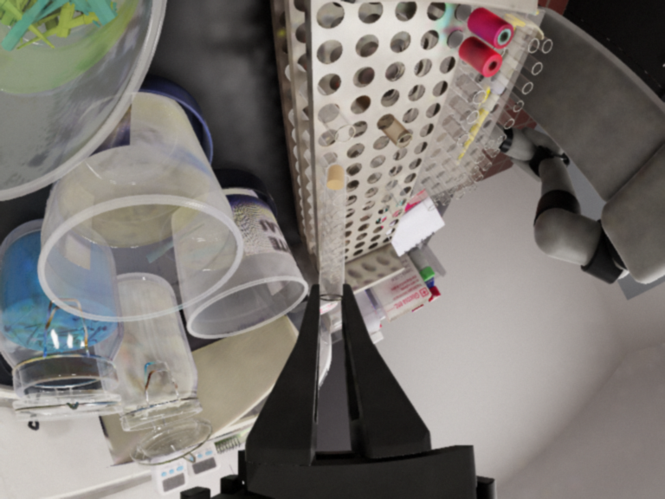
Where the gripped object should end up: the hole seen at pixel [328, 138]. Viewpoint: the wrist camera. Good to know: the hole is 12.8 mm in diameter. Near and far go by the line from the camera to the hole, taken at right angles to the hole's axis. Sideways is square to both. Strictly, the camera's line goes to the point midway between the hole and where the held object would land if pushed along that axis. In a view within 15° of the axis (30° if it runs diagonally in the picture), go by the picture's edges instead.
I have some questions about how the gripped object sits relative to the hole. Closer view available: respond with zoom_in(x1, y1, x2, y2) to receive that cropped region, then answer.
zoom_in(270, 130, 390, 250)
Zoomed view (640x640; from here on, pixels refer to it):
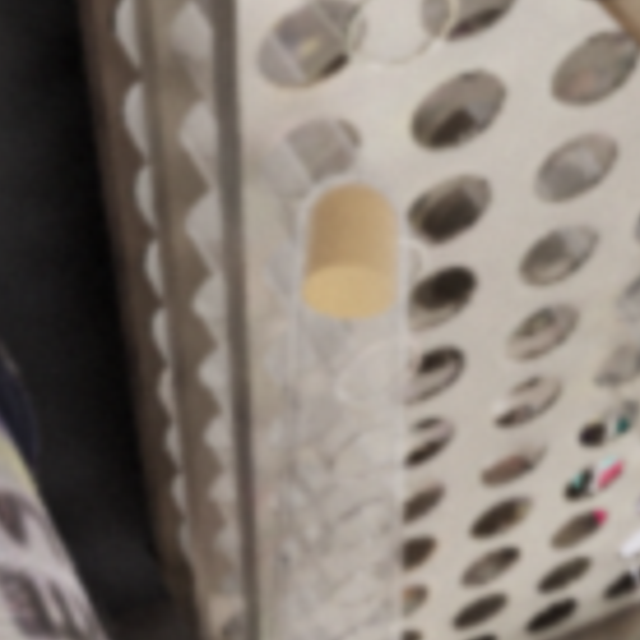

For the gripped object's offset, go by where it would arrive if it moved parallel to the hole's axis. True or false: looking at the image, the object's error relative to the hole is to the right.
False

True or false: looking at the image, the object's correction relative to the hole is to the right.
True

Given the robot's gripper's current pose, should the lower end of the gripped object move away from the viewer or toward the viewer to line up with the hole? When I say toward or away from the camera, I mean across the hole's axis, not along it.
toward
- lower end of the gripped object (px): (353, 183)
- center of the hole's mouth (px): (312, 43)
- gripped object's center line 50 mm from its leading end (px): (336, 624)
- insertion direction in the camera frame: [-0.44, -0.81, 0.39]
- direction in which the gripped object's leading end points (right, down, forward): [0.04, -0.92, 0.38]

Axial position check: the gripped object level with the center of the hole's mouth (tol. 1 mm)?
no
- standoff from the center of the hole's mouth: 15 mm
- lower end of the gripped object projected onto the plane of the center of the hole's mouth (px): (291, 92)
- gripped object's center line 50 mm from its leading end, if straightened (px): (599, 562)
